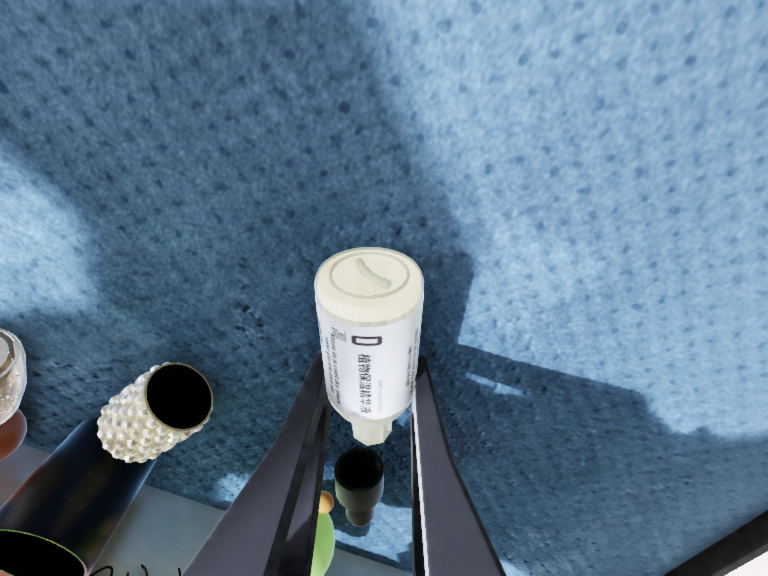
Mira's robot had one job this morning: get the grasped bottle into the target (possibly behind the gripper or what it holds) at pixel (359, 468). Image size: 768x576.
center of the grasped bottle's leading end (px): (371, 427)
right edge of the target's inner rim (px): (380, 467)
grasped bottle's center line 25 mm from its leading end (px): (370, 379)
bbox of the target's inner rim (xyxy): [337, 450, 380, 488]
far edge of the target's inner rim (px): (359, 450)
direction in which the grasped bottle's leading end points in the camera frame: [-0.01, 0.80, 0.60]
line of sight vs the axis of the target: 36°
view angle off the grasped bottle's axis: 34°
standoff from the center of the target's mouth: 20 mm
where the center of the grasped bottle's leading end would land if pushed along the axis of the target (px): (371, 464)
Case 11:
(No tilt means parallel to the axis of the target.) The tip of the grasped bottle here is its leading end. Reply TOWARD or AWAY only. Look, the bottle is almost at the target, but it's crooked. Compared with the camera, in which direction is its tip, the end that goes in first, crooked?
AWAY
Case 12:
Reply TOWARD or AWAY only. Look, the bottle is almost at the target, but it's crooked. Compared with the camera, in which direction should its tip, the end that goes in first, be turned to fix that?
TOWARD
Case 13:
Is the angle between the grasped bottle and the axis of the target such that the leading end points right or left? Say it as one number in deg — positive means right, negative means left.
+1
